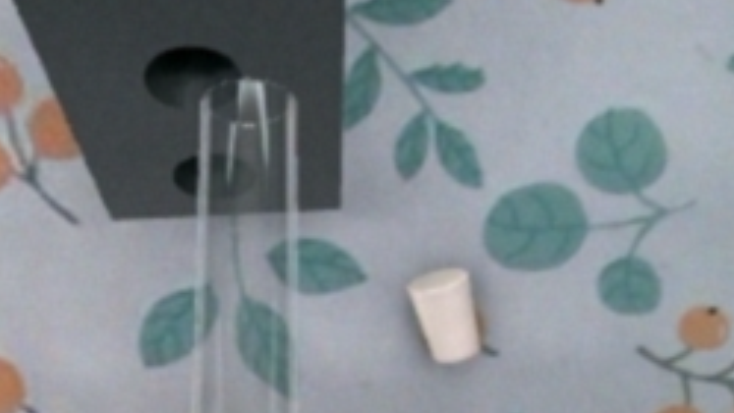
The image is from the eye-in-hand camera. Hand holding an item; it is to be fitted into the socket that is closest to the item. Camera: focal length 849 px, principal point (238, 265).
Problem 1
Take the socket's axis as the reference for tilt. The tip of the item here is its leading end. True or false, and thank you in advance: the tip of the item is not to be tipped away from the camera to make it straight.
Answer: False
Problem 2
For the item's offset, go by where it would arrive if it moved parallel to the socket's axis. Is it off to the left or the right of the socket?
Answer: right
